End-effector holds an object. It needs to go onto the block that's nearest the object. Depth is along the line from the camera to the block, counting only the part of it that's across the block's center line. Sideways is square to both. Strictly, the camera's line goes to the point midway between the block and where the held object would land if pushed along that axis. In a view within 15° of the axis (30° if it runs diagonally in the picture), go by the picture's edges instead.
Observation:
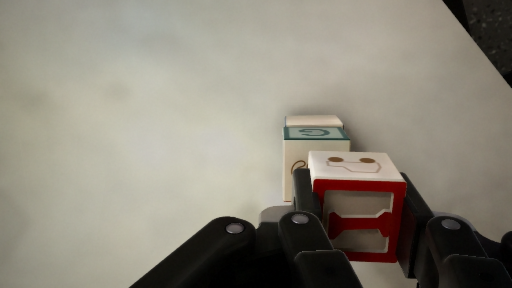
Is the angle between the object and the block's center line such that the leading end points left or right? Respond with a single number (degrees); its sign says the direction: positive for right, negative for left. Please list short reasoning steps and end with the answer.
Leading end at (344,186)
20 mm back along its center line: (352,209)
If it were straight, that would be at (353,205)
The difference has a component of 2.1 px left
At about 2.87 px/mm, that's 2.1 / 2.87 = 0.7 mm
Its rear end leans asin(0.7 / 20) = 2° that way, so its leading end points right
Answer: 2

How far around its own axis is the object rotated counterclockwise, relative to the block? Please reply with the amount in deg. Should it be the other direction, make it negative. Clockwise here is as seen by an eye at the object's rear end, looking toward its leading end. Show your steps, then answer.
Across its leading end, its midline runs from (306,185) to (383,188)
Matched to the block, that would run from (306,186) to (383,187)
So it's rolled about 1° clockwise
Answer: -1

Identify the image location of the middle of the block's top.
(316,171)

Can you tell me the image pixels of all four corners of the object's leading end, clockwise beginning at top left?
(308,149), (387,152), (379,222), (305,219)

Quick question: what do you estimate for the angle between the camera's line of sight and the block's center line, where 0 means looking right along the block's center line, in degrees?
17

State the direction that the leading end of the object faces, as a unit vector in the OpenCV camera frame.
[0.06, -0.30, 0.95]

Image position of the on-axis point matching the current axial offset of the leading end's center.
(321,189)

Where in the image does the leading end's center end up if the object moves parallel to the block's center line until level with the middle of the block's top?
(337,169)
